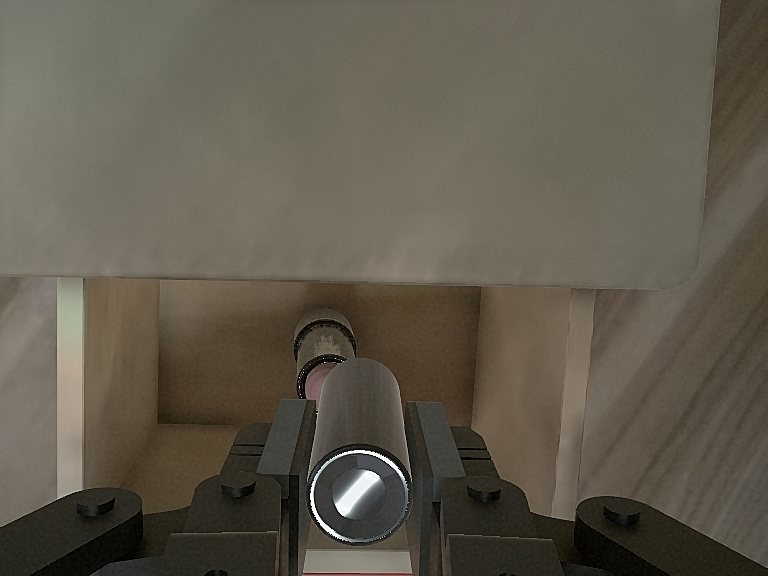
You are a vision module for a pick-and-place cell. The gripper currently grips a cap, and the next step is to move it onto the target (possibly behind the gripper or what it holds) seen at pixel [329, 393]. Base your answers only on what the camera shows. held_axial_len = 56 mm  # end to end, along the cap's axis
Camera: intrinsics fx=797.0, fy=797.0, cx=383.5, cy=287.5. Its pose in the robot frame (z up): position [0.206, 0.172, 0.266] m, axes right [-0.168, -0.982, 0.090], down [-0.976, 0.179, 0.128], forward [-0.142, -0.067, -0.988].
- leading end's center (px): x=360, y=395
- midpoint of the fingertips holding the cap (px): x=359, y=461
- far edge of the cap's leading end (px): x=366, y=433
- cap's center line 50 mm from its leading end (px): x=359, y=481
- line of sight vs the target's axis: 15°
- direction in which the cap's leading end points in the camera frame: [-0.03, -0.17, 0.99]

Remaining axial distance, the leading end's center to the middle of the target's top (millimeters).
Hard to tell when looking along the axis: about 0 to 13 mm. A look from the side would settle it.
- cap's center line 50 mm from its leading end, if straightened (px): x=377, y=471
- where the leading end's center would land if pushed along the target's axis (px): x=360, y=394

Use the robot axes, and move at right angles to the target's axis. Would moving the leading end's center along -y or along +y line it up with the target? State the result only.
+y

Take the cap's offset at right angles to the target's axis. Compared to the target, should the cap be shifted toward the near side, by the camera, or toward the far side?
Toward the near side, 1.4 mm.

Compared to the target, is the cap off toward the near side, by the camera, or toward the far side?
Toward the far side, 1.4 mm.

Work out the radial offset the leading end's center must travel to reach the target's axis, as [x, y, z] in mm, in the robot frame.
[1.6, 7.0, 0.0]

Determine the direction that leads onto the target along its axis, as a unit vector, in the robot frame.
[0.00, 0.00, -1.00]

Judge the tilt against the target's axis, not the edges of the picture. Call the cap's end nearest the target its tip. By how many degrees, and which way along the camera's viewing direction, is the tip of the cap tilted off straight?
2° toward the camera

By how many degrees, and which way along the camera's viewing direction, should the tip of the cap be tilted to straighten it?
2° away from the camera

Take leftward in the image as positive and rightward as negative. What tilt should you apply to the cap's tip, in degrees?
4°
